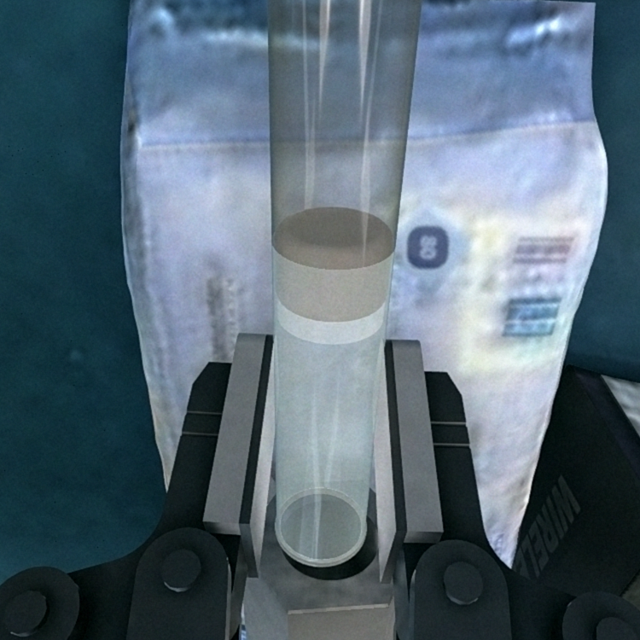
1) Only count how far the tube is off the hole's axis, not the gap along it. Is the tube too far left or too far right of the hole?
left

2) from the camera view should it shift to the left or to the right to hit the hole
to the right

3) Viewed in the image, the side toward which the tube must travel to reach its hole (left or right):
Right

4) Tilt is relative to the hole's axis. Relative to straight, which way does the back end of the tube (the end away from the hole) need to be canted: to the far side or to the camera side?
Far side

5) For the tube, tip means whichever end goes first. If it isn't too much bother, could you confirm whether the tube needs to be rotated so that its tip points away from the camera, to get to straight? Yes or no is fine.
No

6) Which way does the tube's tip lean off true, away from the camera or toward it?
Away
